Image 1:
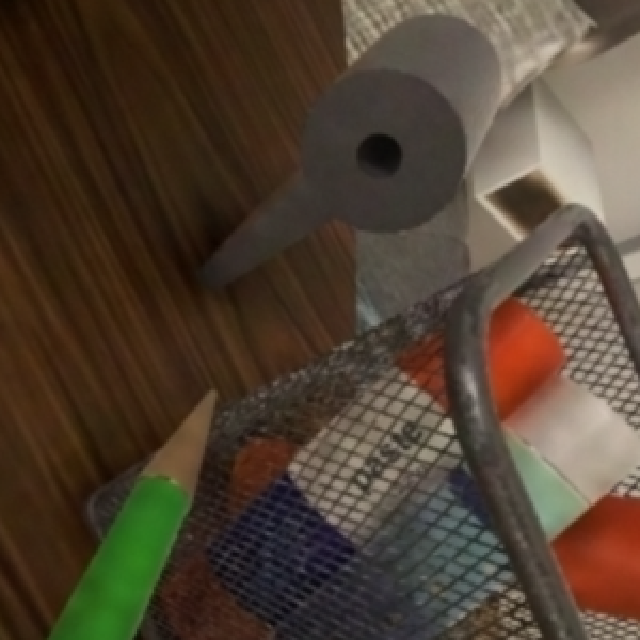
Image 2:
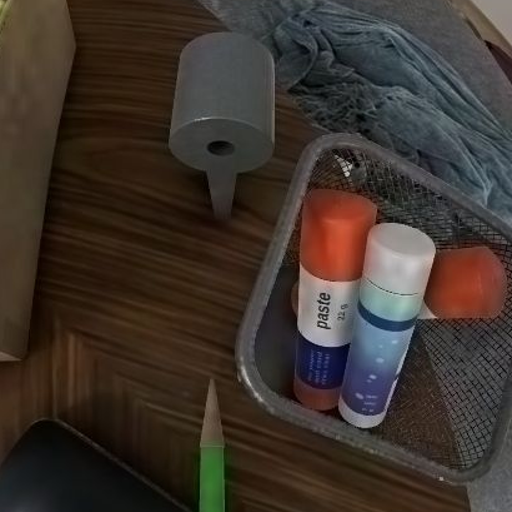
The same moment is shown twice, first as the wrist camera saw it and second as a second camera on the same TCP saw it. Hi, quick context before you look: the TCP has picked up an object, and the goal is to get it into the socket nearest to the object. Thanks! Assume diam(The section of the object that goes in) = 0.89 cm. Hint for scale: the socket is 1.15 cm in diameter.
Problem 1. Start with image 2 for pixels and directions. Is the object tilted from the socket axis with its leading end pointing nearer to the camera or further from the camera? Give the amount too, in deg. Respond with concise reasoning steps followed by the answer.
If it were straight, the object would be seen about 85° from end-on
It's seen about 78° from end-on
Its rear end leans 85 - 78 = 7° nearer to the camera, so its leading end points further from the camera
=> 7° further
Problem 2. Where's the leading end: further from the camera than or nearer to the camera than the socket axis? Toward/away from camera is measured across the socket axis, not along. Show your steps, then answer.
Image 2: leading end at (212, 378), socket at (221, 148)
Image 1: leading end at (213, 392), socket at (379, 156)
Let g be the gap along the axis, d the offset away from image 2's camera, and s the offset to the right in image 2
s ≈ 2.6 mm
In image 2 it looks 80.8 mm out along the axis: 0.82 g + 0.57 d = 80.8
In image 1 it looks 44.4 mm out along the axis: 0.42 g + 0.85 d + 0.31 s = 44.4
Solving: g = 95.8 mm, d = 4.0 mm
=> Further
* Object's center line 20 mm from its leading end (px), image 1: (173, 473)
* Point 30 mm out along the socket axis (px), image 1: (342, 205)
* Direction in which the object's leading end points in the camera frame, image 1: [0.32, -0.61, 0.73]
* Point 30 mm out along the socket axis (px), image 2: (216, 209)
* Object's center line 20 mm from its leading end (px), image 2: (212, 432)
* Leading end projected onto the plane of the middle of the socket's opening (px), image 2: (227, 154)
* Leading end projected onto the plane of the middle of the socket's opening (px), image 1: (371, 173)
